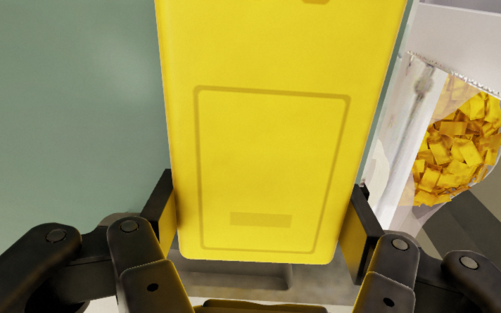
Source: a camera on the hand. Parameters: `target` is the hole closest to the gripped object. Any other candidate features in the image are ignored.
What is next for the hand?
Swing the gripped object's rear end 6 deg away from the viewer, pivoting on its leading end. Shift the gripped object 18.0 mm to the left. Then push it straight in.
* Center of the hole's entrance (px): (216,268)
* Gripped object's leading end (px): (256,251)
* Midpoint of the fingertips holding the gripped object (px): (260,188)
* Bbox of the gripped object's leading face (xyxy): [182, 236, 329, 267]
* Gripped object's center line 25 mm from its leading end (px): (260,211)
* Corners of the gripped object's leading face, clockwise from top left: (187,236), (324,243), (329,267), (182,260)
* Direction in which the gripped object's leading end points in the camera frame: [-0.07, 0.81, 0.58]
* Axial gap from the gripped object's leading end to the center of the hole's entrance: 13.5 mm
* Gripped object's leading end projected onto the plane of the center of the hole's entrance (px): (254,272)
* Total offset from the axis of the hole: 18.1 mm
